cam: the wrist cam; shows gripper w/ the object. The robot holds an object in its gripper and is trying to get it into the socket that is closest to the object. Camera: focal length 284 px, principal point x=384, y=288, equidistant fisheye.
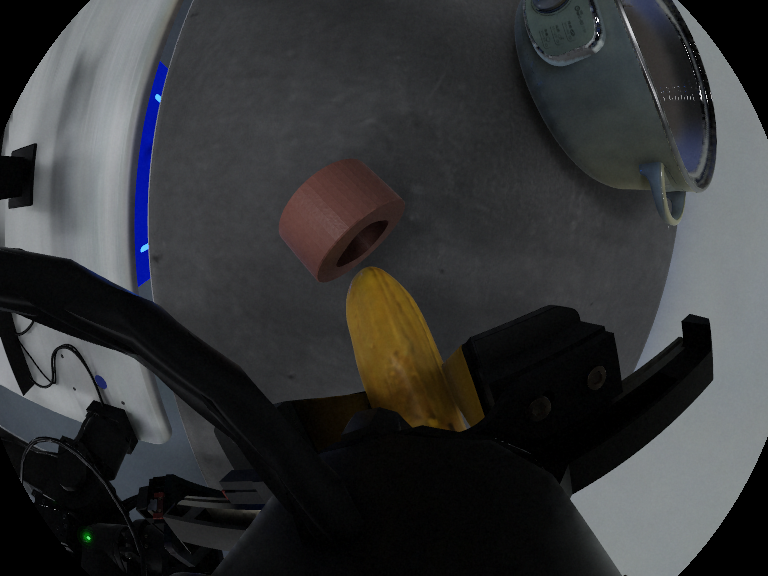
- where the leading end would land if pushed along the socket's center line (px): x=348, y=252
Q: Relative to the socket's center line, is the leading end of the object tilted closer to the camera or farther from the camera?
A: farther
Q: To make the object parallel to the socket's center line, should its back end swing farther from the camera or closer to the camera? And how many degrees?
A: 10.1° farther
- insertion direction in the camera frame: [-0.67, -0.73, 0.10]
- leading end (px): x=363, y=269
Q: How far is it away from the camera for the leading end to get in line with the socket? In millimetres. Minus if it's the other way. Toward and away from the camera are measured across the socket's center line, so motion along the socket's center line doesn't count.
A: 5.5
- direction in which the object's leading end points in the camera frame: [-0.36, -0.90, 0.25]
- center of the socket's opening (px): x=362, y=243
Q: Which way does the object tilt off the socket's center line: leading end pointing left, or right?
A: right
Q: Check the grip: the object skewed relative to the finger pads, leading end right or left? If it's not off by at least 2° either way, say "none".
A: none
